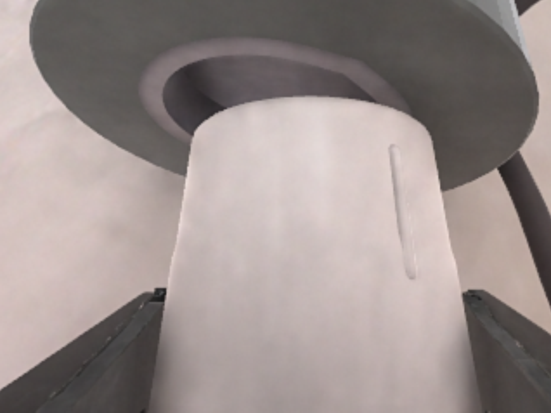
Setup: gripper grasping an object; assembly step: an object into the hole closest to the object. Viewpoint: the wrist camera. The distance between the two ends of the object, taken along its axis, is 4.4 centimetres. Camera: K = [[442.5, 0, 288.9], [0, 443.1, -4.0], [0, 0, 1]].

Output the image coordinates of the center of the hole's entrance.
(272, 120)
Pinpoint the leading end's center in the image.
(310, 143)
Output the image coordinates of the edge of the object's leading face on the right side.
(425, 147)
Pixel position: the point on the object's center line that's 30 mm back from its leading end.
(312, 360)
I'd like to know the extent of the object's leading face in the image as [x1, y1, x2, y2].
[193, 93, 429, 176]
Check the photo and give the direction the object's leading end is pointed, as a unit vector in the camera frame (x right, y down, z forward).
[0.02, -0.80, 0.61]
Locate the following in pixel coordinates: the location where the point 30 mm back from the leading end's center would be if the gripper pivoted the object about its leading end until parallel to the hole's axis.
(287, 357)
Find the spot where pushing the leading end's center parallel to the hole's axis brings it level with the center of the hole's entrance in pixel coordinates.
(313, 118)
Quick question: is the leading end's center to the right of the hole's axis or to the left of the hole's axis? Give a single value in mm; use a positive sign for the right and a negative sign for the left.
7.5
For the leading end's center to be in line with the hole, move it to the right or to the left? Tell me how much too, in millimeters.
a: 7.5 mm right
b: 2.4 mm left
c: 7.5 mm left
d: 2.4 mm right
c
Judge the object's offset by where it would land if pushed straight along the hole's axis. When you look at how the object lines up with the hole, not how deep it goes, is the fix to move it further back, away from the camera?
Yes
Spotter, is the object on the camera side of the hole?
Yes
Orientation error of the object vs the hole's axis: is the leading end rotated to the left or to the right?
Left
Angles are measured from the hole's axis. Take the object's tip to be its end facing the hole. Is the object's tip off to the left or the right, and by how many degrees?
The left, 7.0°
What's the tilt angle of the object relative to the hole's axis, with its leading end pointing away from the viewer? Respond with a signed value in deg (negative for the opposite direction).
-4.7
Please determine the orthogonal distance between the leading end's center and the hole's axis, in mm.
8.3 mm
